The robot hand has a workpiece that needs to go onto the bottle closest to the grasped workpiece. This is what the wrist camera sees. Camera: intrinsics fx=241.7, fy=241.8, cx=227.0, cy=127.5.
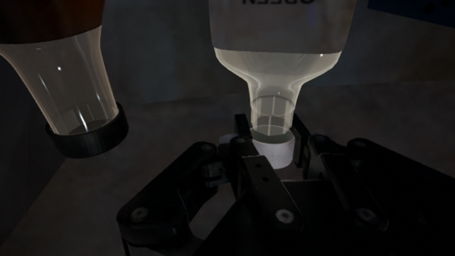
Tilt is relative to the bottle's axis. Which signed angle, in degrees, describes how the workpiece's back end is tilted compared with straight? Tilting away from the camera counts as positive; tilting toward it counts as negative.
-11°
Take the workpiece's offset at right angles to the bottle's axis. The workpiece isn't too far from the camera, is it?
No, it isn't.
